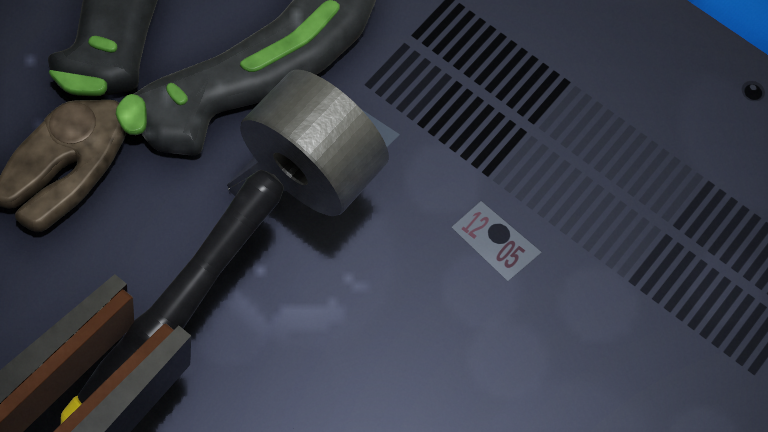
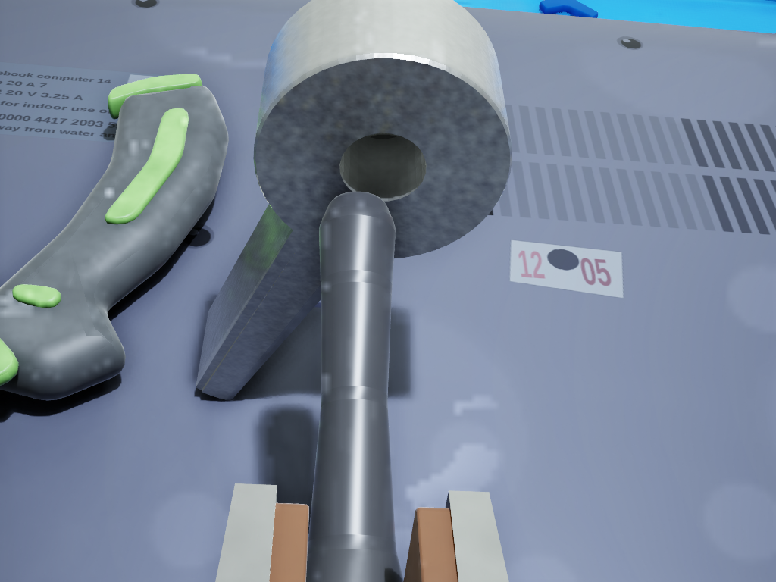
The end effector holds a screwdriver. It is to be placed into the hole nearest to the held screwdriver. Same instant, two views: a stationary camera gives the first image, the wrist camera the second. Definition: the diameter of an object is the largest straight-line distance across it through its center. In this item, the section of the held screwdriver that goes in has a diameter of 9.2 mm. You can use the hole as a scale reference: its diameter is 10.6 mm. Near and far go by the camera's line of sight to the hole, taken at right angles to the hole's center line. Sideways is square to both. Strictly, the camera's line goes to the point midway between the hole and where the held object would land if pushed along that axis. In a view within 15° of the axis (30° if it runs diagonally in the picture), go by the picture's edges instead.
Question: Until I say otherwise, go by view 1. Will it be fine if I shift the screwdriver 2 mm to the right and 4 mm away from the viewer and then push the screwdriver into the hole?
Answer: No. That move goes the wrong way. Swing the screwdriver's tail end 6° to the left and 16° toward the viewer, pivoting on its leading end. Shift the screwdriver 2 mm to the right and 4 mm toward the viewer. Then push it straight in.

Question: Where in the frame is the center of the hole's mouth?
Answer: (290, 169)

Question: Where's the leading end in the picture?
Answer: (274, 174)

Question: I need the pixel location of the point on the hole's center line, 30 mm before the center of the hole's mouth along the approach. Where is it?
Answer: (204, 260)

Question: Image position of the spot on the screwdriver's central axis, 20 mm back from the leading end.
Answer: (223, 242)

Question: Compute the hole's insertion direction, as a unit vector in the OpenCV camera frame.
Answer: [0.63, -0.71, 0.32]

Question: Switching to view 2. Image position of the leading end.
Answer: (358, 199)

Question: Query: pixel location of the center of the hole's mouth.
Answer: (383, 168)

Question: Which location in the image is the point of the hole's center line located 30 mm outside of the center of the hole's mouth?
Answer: (384, 356)

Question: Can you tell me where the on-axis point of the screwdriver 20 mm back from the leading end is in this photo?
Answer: (355, 348)

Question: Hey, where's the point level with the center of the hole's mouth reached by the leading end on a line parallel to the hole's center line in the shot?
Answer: (358, 186)

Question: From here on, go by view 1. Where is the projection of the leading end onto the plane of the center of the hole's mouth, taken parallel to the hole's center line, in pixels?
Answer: (281, 167)

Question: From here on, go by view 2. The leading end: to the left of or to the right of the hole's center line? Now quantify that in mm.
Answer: 3 mm left

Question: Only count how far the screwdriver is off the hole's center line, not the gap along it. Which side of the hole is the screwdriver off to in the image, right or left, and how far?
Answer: Left, 3 mm

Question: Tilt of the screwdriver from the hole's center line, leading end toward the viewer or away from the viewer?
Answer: Toward

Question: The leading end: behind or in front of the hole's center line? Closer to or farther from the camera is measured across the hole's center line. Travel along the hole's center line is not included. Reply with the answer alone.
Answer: Behind

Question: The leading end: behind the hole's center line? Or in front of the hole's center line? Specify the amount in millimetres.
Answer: 3 mm behind
